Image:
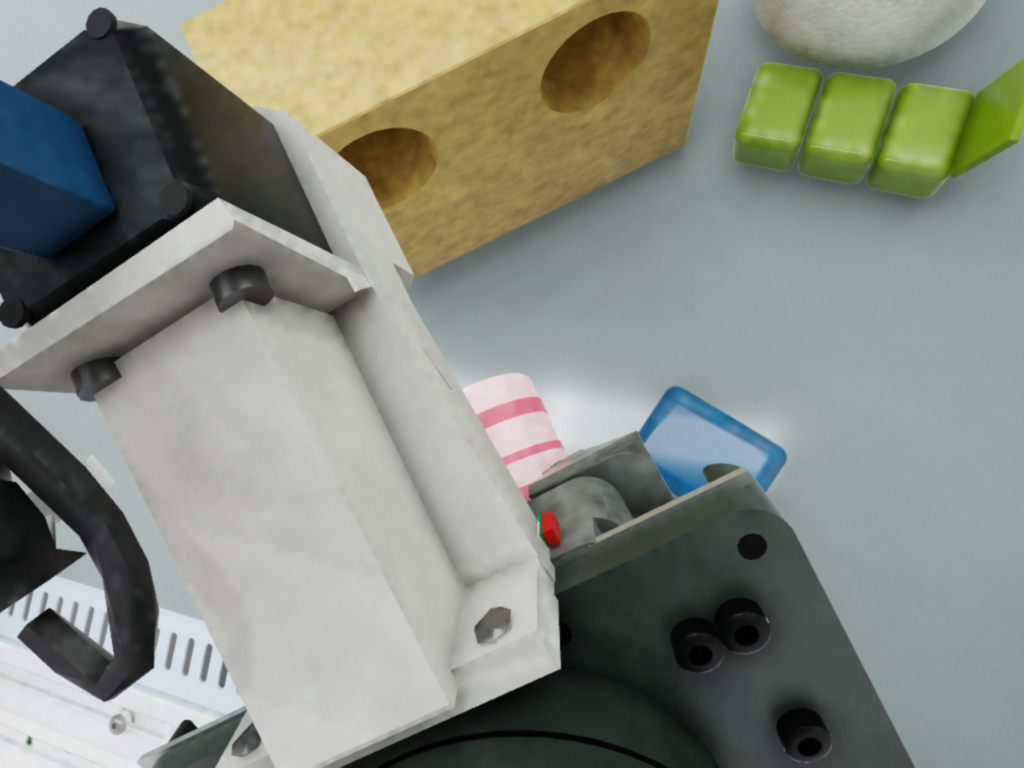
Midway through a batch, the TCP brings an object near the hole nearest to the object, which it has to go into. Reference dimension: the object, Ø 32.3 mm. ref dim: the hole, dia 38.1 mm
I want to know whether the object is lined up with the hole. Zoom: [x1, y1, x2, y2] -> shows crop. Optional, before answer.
[130, 30, 620, 520]
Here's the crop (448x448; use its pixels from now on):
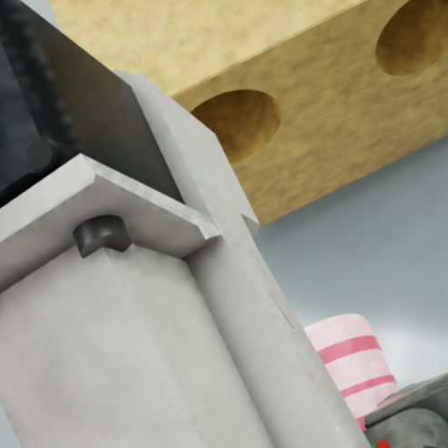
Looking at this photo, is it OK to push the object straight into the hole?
Yes. It's lined up and straight, so push it straight in.
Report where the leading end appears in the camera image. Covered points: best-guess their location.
[317, 334]
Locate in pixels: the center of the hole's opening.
[230, 130]
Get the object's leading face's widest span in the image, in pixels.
99
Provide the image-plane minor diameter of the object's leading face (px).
26
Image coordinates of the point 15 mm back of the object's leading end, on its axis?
[336, 377]
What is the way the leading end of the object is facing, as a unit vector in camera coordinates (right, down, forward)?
[-0.40, -0.88, 0.26]
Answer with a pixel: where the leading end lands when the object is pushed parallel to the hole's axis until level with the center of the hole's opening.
[226, 135]
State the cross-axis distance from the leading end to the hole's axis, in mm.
2
